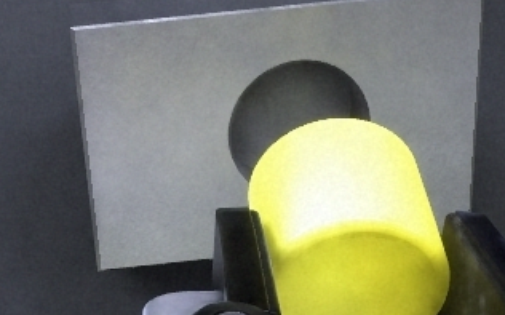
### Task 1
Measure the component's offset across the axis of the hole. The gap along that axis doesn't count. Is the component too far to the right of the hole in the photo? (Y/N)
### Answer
N
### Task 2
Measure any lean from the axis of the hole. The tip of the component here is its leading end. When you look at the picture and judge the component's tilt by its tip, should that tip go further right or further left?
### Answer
The tip should go further left.
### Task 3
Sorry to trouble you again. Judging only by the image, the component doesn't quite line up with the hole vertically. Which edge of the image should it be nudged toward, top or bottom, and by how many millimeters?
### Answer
Bottom, 2.8 mm
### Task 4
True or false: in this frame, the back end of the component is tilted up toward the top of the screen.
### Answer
False
